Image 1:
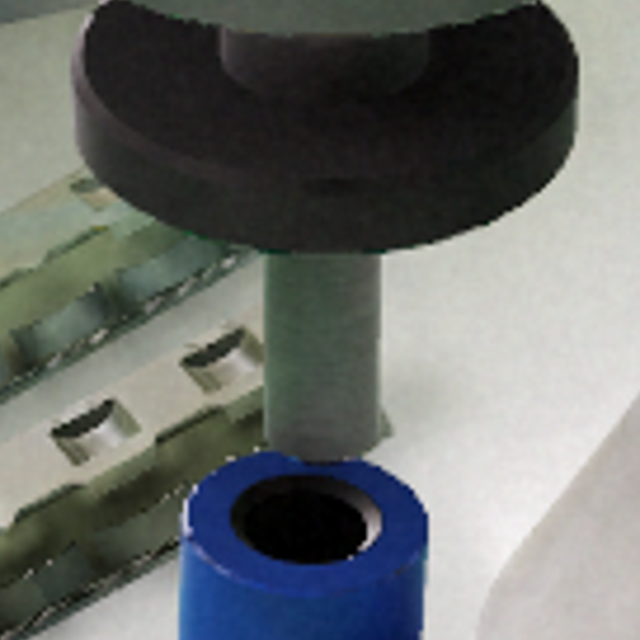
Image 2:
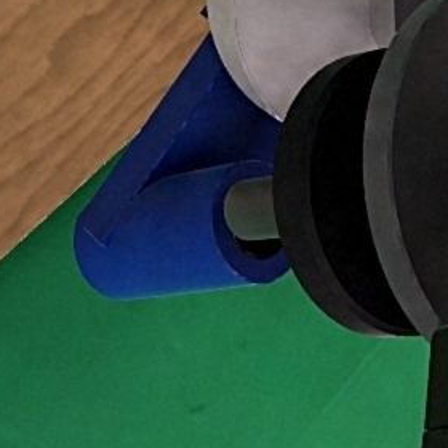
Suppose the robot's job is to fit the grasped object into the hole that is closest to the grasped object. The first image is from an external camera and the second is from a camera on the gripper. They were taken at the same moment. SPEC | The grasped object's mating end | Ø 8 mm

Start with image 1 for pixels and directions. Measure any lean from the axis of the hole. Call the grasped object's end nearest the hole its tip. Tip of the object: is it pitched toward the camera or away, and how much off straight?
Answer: Toward, 1.9°

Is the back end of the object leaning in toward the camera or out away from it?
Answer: away

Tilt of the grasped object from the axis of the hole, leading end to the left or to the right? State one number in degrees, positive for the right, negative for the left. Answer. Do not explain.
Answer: +0.9

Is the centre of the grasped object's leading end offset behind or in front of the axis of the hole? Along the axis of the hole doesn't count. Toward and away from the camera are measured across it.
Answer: Behind
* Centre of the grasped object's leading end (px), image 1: (321, 439)
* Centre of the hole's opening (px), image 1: (307, 520)
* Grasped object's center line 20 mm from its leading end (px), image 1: (323, 192)
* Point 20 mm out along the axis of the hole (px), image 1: (313, 279)
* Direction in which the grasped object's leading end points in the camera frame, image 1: [0.00, 0.84, 0.54]
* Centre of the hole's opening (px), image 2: (259, 221)
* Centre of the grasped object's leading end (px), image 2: (244, 210)
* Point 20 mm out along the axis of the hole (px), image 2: (365, 207)
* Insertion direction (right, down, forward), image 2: [-0.79, 0.12, 0.60]
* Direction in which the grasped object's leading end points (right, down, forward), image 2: [-0.77, 0.11, 0.62]
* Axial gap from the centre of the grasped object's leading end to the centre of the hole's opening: 3.1 mm
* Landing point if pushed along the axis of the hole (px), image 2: (228, 212)
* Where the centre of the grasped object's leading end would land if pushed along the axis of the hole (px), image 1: (320, 476)

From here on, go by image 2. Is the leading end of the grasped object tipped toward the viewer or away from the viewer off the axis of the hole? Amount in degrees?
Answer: 2.0° away

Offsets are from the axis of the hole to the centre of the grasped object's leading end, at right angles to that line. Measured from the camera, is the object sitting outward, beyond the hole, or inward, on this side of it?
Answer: Inward

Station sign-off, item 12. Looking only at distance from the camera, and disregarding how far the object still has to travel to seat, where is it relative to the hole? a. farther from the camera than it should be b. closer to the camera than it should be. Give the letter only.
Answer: b
